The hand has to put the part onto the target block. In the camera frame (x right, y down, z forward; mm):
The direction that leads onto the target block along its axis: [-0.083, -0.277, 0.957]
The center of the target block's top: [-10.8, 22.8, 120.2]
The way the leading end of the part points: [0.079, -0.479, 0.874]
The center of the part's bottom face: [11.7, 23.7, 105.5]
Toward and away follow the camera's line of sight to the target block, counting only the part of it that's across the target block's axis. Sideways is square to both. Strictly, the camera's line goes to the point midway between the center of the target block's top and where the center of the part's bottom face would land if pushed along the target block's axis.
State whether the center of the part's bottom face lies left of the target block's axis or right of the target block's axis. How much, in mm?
21 mm right

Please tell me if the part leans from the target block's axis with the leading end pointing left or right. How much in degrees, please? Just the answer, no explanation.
11 degrees right

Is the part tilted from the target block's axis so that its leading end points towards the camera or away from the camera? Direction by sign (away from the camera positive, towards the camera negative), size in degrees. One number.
-11
